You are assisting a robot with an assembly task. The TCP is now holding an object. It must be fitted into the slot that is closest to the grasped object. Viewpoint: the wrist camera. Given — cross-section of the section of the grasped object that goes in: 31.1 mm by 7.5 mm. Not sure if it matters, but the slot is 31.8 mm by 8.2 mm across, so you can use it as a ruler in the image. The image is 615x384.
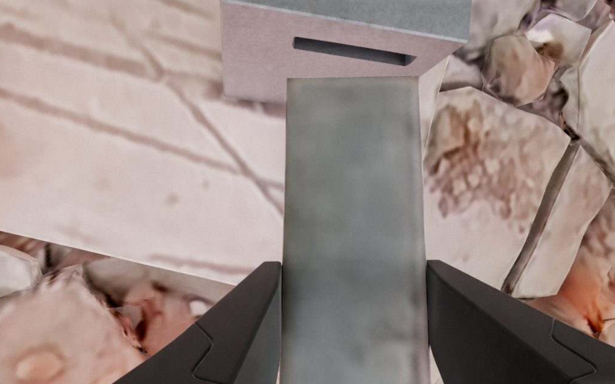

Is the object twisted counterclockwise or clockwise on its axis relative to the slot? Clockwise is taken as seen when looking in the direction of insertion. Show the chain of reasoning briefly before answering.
Across its leading end, its midline runs from (288, 80) to (417, 78)
Matched to the slot, that would run from (288, 76) to (413, 82)
So it's rolled about 13° counterclockwise
Answer: Counterclockwise
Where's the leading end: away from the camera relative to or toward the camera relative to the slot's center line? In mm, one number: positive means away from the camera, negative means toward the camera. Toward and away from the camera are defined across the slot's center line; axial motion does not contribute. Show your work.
Leading end at (352, 79), slot at (353, 52)
Gap along the axis ≈ 9.3 mm
Pushed straight in, it lands at (355, 41)
Its miss has a component of 10.8 px toward the camera
Scale that way ≈ 1.57 px/mm
Offset = 10.8 / 1.57 = 6.9 mm
Answer: -6.9
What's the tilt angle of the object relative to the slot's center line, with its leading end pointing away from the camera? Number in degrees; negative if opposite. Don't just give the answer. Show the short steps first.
If it were straight, the object would be seen about 72° from end-on
It's seen about 72° from end-on
Its tail end leans 72 - 72 = 0°
Answer: 0
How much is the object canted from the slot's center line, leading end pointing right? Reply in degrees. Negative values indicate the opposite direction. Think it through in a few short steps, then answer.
Leading end at (352, 79)
50 mm back along its center line: (354, 292)
If it were straight, that would be at (332, 290)
The difference has a component of 22.0 px right
At about 4.36 px/mm, that's 22.0 / 4.36 = 5.0 mm
Its tail end leans asin(5.0 / 50) = 6° that way, so its leading end points left
Answer: -6
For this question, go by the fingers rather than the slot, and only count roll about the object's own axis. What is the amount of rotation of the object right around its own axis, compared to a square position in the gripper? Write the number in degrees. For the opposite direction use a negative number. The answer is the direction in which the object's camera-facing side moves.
-5
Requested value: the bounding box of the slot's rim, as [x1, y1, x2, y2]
[292, 37, 417, 65]
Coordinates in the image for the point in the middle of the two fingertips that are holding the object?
(342, 281)
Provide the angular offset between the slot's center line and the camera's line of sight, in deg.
69
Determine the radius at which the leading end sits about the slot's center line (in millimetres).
6.9
